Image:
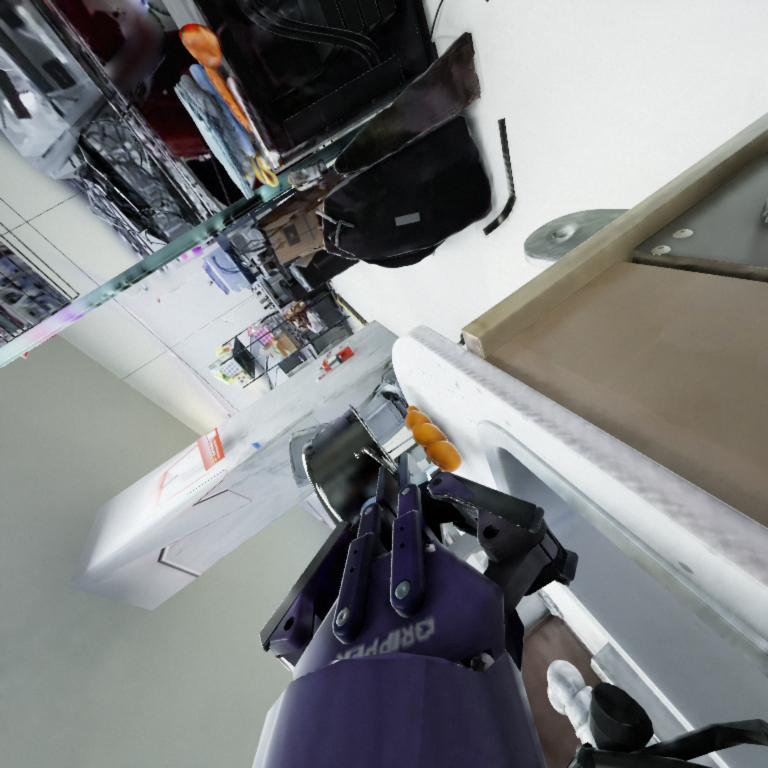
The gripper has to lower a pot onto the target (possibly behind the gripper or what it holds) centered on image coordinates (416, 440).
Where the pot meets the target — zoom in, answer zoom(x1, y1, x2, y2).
zoom(280, 380, 480, 580)
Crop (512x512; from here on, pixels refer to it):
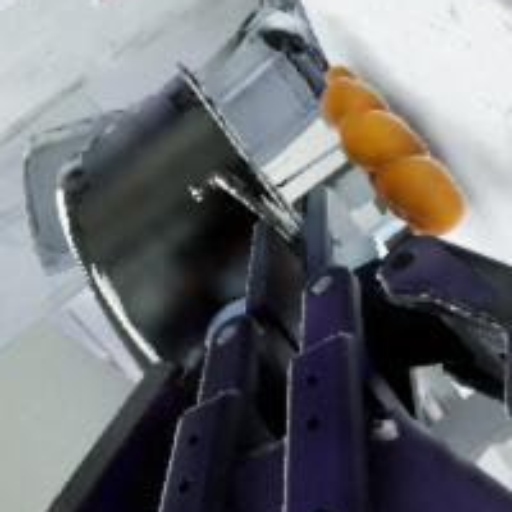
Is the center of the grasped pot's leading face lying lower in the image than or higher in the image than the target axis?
lower
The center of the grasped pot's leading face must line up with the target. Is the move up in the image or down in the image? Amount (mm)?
1.6 mm up
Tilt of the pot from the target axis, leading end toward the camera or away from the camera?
away
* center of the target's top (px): [349, 154]
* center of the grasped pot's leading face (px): [285, 207]
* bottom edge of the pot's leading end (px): [400, 367]
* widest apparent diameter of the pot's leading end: 384 px
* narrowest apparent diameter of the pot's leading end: 8 px
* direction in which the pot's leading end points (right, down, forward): [0.81, -0.57, 0.14]
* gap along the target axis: 29.8 mm
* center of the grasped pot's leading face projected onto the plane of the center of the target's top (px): [351, 158]
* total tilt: 3 degrees
